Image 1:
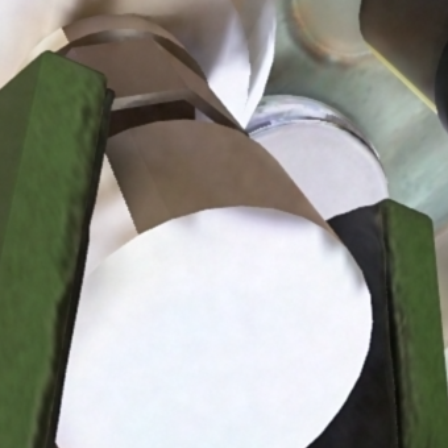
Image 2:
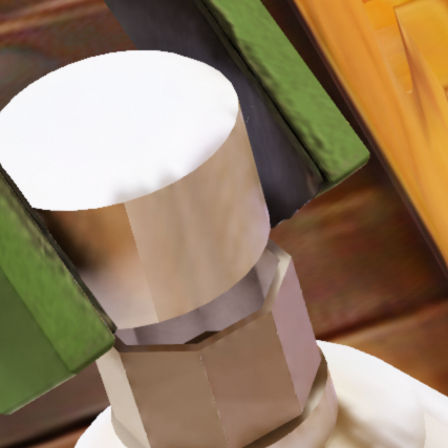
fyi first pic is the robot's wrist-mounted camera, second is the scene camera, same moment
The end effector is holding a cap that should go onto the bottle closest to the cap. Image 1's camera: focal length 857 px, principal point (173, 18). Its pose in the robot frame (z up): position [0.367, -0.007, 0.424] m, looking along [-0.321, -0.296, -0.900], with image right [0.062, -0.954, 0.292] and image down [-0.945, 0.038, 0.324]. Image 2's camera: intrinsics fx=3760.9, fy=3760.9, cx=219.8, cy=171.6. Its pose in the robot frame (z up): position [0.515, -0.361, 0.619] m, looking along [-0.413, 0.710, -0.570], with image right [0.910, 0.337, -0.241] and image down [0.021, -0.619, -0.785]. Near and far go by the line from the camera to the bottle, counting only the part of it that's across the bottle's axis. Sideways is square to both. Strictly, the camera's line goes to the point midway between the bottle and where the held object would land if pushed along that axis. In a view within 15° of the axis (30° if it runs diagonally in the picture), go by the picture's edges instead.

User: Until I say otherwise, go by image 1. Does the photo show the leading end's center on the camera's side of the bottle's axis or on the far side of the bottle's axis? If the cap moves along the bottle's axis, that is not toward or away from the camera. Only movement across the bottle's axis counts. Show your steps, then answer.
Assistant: Image 1: leading end at (165, 250), bottle at (147, 191)
Image 2: leading end at (142, 249), bottle at (186, 284)
Let g be the gap along the axis, d the offset away from image 1's camera, and s the offset to the right in image 1
s ≈ -1.3 mm
In image 1 it looks 6.8 mm out along the axis: 0.56 g + 0.83 d + 0.01 s = 6.8
In image 2 it looks 5.9 mm out along the axis: 0.81 g + 0.05 d - 0.59 s = 5.9
Solving: g = 6.1 mm, d = 4.1 mm
Final answer: Far side
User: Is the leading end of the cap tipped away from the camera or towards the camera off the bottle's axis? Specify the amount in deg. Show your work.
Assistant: Leading end at (165, 250)
20 mm back along its center line: (218, 371)
If it were straight, that would be at (225, 371)
The difference has a component of 3.8 px towards the camera
At about 7.93 px/mm, that's 3.8 / 7.93 = 0.5 mm
Its rear end leans asin(0.5 / 20) = 1° that way, so its leading end points away from the camera
Final answer: Away, 1 degree
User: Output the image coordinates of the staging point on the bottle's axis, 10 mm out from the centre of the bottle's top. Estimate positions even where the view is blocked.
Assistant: (171, 238)
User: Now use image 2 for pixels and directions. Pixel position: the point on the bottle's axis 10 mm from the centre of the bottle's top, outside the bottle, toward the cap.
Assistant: (166, 223)
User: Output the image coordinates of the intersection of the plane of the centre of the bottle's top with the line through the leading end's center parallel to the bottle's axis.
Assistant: (154, 286)
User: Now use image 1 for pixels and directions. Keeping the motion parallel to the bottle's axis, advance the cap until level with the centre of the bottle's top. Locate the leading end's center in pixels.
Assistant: (150, 221)
